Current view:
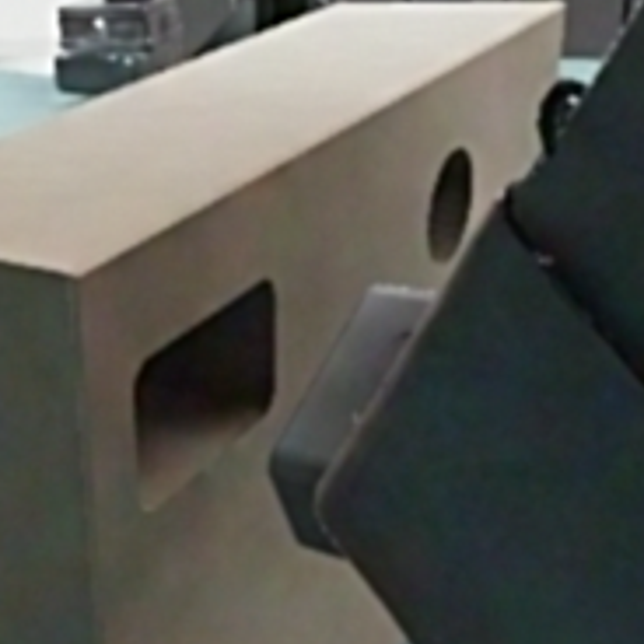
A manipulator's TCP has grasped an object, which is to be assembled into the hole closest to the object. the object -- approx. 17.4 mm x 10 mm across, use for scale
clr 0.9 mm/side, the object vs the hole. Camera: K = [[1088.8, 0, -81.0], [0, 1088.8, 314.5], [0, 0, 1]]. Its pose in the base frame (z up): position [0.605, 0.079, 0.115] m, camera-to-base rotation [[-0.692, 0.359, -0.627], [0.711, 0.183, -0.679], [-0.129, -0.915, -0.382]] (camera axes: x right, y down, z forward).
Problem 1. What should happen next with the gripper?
Swing the object's tail end 2 degrees away from the camera, pivoting on its leading end. Twist it 25 degrees clockwise, as seen from its tail end. Shift the object 1.7 mm towards the camera. Then guide it straight in.
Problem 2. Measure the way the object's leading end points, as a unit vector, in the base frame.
[-0.02, -1.00, -0.04]
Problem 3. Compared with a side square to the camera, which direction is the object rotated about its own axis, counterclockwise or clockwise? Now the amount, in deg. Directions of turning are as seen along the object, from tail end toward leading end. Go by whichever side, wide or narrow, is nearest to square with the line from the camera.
35 degrees clockwise
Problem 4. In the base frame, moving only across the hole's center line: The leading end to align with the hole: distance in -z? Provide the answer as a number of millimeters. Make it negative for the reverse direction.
-0.4
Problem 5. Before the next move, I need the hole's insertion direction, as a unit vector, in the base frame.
[0.00, -1.00, 0.00]
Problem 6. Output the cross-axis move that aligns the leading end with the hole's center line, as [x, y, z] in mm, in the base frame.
[1.7, 0.0, 0.4]
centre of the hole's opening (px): (210, 390)
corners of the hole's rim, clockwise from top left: (131, 368), (275, 270), (275, 407), (140, 521)
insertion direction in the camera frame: [-0.71, -0.18, 0.68]
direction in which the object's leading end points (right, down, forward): [-0.69, -0.15, 0.71]
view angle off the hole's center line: 63 degrees
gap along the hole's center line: 8.2 mm
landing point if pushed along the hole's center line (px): (223, 384)
